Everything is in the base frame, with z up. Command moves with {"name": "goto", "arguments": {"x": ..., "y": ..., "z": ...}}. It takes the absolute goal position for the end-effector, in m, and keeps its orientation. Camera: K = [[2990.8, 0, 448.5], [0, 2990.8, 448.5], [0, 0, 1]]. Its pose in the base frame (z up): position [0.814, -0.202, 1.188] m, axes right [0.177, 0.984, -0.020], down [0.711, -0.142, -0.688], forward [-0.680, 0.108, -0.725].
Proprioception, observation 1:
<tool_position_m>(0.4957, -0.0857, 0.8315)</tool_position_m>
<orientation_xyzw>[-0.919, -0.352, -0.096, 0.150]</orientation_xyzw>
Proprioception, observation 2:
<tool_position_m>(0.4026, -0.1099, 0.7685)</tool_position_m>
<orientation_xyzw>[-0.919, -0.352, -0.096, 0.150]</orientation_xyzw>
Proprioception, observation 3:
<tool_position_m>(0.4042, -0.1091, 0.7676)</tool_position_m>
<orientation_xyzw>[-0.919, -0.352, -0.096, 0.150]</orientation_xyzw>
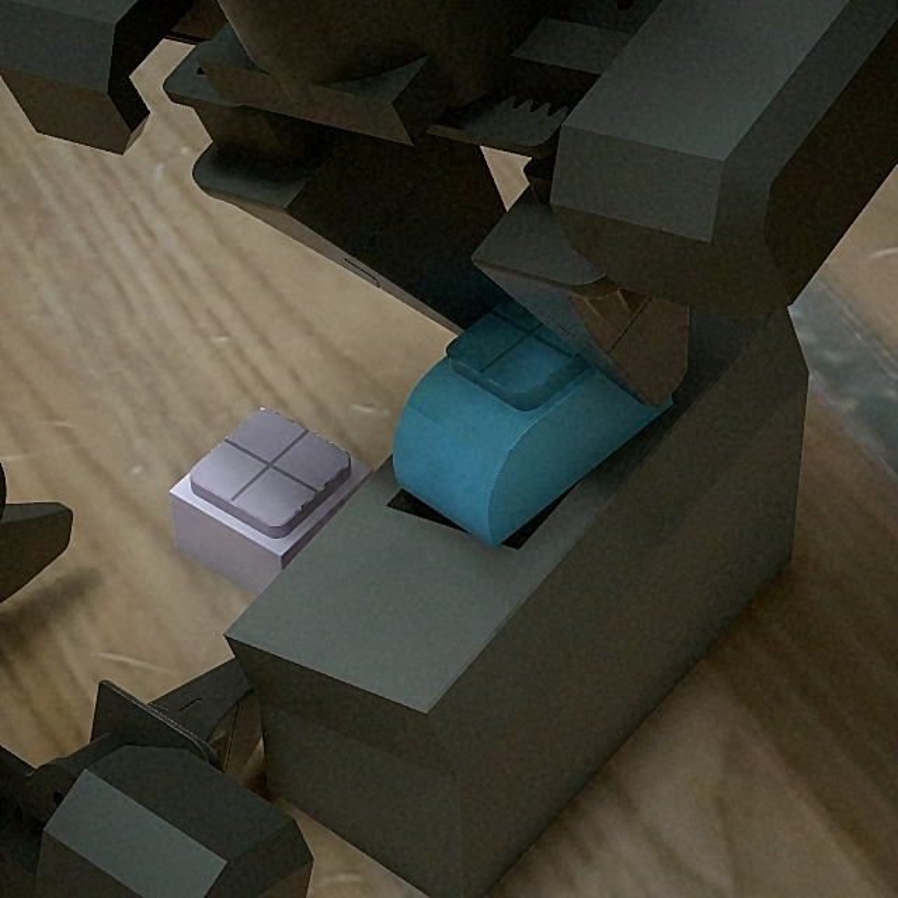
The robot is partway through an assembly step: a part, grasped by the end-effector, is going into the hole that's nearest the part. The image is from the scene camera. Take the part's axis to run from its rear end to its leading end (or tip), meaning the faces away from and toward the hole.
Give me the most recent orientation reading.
[-0.919, -0.352, -0.096, 0.150]

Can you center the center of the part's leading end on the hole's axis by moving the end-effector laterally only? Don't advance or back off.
{"name": "goto", "arguments": {"x": 0.4011, "y": -0.1101, "z": 0.7668}}

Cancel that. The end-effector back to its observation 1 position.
{"name": "goto", "arguments": {"x": 0.4957, "y": -0.0857, "z": 0.8315}}
